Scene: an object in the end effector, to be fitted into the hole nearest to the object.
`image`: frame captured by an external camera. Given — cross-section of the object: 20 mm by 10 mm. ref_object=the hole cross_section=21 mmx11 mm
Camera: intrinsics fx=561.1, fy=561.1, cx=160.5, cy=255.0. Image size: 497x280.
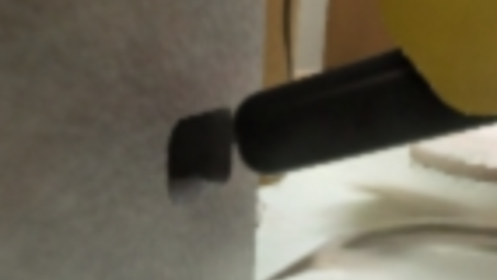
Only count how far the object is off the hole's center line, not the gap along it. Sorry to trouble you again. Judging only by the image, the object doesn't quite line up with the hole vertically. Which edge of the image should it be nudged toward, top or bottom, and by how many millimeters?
Bottom, 2.9 mm
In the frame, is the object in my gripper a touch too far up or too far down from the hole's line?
up
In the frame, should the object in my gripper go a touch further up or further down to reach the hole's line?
down
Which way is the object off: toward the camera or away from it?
Away from the camera, 2.2 mm.
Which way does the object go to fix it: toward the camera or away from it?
Toward the camera, 2.2 mm.
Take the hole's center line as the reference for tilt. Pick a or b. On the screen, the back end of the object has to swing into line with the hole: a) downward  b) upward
a
